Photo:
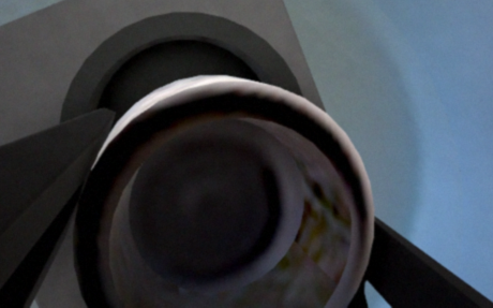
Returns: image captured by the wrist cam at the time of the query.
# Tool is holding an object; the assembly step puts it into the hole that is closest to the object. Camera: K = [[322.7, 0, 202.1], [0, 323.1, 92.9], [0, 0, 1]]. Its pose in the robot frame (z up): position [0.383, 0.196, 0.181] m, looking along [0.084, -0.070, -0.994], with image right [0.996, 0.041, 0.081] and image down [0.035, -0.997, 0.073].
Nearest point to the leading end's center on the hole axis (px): (189, 152)

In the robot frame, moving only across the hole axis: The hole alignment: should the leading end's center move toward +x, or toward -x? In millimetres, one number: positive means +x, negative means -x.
-5.9
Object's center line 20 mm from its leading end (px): (234, 235)

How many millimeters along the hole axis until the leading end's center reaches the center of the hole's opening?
Hard to tell when looking along the axis: probably 12 to 23 mm. A look from the side would help.
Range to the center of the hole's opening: 8.9 cm

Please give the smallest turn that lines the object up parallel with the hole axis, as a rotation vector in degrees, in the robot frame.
[1, -4, 0]

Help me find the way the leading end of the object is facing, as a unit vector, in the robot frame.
[-0.07, -0.02, -1.00]
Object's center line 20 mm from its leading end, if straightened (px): (226, 237)
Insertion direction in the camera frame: [-0.08, -0.07, 0.99]
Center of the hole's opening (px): (187, 139)
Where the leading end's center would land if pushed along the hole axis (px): (207, 174)

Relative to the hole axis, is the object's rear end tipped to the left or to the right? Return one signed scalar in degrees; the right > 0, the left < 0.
4

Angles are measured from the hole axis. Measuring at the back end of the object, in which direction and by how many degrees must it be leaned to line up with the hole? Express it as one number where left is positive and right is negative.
+4°

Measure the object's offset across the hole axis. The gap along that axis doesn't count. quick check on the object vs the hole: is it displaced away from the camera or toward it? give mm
away from the camera, 11.0 mm

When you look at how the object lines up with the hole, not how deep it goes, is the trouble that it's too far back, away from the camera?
Yes
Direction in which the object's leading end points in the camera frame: [-0.15, -0.06, 0.99]
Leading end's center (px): (213, 193)
